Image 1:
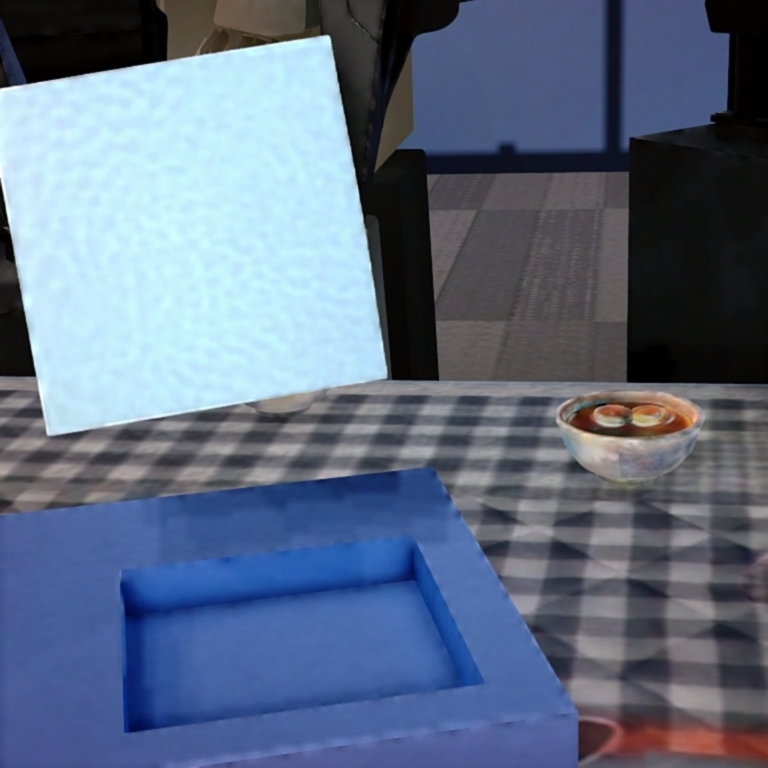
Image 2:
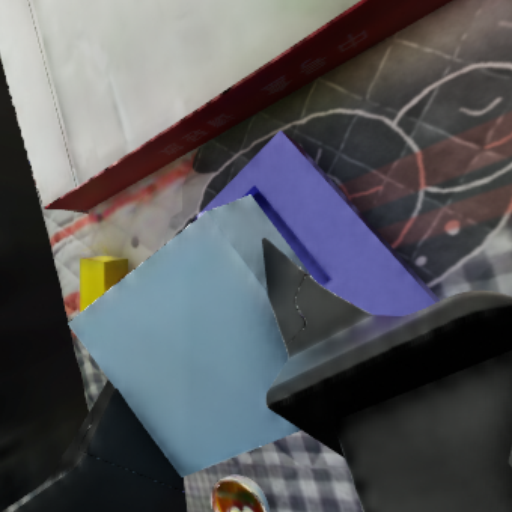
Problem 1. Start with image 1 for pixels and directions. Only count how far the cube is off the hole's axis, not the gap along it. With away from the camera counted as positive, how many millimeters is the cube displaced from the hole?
13.3 mm

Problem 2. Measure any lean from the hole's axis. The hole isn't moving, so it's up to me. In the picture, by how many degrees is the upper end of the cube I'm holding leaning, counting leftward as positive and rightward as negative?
5°

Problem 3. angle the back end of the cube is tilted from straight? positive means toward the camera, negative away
-15°

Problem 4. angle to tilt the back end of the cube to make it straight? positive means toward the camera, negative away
+15°

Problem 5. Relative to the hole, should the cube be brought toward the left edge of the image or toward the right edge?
It should be brought toward the right edge.

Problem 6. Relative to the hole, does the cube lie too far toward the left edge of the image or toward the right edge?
It lies too far toward the left edge.

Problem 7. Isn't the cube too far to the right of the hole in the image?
No
